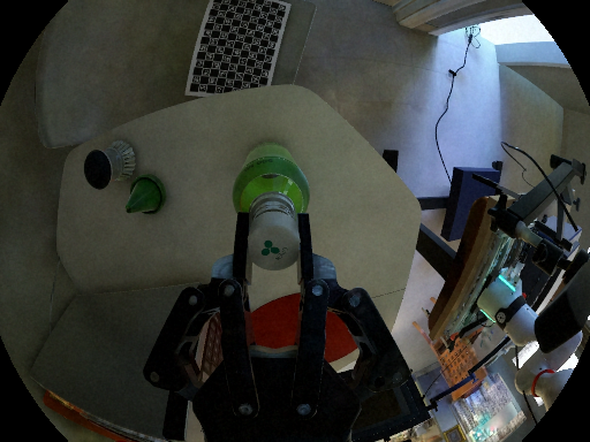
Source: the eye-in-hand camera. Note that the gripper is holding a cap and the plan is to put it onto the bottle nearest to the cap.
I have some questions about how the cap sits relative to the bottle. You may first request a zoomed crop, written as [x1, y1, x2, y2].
[200, 170, 320, 290]
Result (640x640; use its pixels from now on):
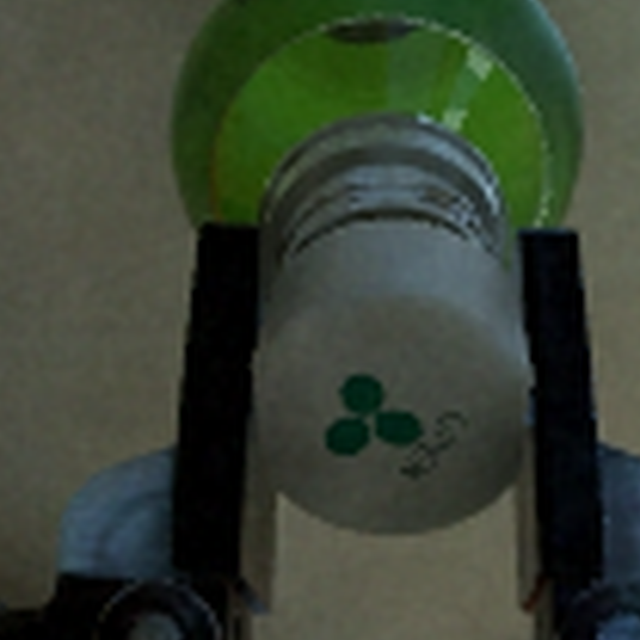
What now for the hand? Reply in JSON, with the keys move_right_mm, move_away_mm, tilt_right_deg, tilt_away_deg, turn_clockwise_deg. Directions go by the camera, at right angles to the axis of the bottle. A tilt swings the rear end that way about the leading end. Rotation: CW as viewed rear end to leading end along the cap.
{"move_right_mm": -0.4, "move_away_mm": -2.3, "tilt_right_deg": 3, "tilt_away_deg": 1, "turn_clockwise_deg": 0}
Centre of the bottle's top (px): (387, 306)
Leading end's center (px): (393, 339)
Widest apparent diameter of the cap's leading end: 268 px
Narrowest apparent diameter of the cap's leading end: 235 px
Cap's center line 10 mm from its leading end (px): (391, 386)
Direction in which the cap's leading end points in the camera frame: [-0.06, -0.43, 0.90]
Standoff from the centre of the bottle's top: 3.6 mm
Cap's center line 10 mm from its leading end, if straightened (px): (397, 386)
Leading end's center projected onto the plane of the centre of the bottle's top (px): (392, 324)
